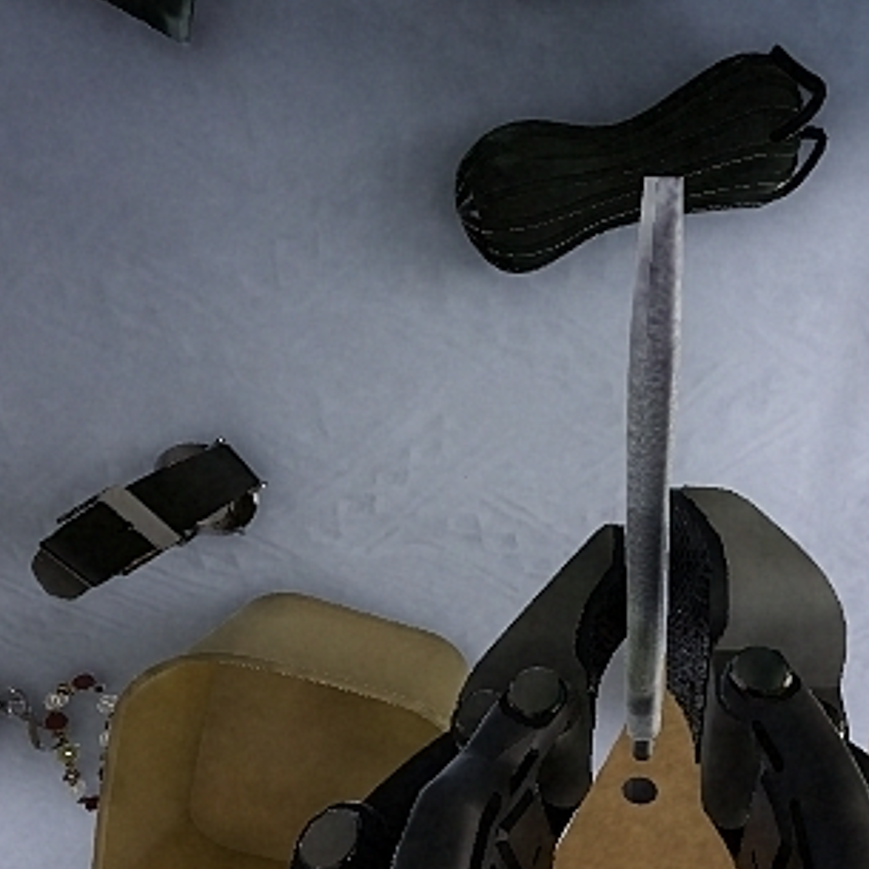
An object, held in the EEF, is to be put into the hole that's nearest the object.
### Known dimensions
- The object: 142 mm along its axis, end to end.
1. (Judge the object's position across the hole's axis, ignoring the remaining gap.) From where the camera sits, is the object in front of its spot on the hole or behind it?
in front
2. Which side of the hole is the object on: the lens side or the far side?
the lens side
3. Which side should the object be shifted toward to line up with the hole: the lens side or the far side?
the far side
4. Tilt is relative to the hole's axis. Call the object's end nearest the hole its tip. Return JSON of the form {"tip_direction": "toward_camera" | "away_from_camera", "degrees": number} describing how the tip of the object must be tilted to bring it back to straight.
{"tip_direction": "toward_camera", "degrees": 9.4}
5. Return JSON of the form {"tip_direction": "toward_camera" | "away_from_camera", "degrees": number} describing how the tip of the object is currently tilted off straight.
{"tip_direction": "away_from_camera", "degrees": 9.4}
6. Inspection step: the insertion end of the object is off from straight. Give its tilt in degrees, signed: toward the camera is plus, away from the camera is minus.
-9.4°
